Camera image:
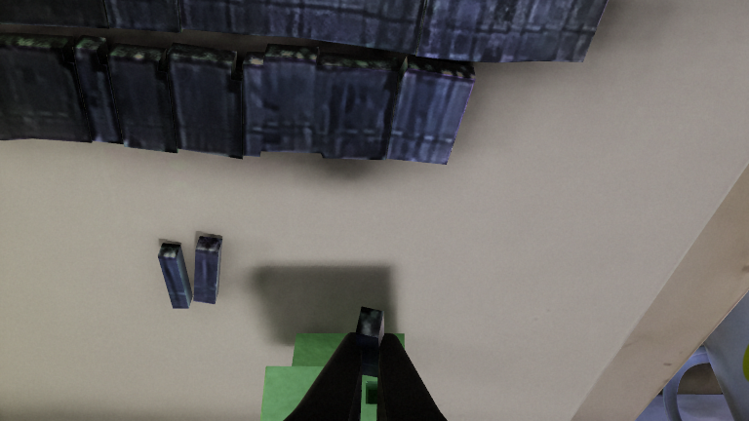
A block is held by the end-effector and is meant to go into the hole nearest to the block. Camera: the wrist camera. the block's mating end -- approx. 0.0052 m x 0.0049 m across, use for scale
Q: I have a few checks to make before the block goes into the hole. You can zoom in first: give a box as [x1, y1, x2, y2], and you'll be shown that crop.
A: [280, 281, 420, 421]
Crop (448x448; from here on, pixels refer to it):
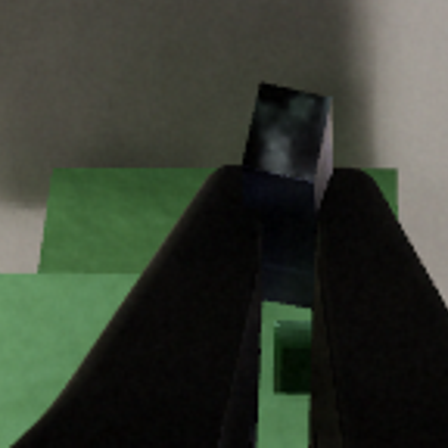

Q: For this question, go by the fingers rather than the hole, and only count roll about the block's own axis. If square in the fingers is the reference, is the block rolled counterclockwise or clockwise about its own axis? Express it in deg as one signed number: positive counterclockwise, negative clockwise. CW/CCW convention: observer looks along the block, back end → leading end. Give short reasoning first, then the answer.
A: Across its leading end, its midline runs from [254, 260] to [326, 273]
Square in the fingers, that would run from [253, 266] to [327, 267]
So it's rolled about 10° clockwise
Answer: -10

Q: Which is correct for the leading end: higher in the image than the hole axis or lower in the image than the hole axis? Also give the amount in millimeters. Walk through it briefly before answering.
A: Leading end at [290, 267], hole at [310, 357]
Gap along the axis ≈ 28.9 mm
Pushed straight in, it lands at [307, 352]
Its miss has a component of 5.0 px up in the image
Scale that way ≈ 13.14 px/mm
Offset = 5.0 / 13.14 = 0.4 mm
Answer: 0.4 mm higher

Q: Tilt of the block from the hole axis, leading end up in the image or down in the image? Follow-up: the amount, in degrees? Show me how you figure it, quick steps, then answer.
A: Leading end at [290, 267]
20 mm back along its center line: [267, 149]
If it were straight, that would be at [272, 182]
The difference has a component of 33.3 px up in the image
At about 17.79 px/mm, that's 33.3 / 17.79 = 1.9 mm
Its back end leans asin(1.9 / 20) = 5° that way, so its leading end points down in the image
Answer: 5° down

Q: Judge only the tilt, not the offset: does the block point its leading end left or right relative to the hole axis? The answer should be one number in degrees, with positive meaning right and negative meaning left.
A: 1

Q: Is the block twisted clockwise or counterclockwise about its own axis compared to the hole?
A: clockwise

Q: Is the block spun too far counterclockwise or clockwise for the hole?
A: Clockwise
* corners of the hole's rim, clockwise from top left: [274, 320], [348, 321], [347, 394], [272, 393]
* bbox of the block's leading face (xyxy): [245, 224, 333, 311]
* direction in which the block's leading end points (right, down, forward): [0.06, 0.55, 0.83]
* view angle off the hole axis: 11°
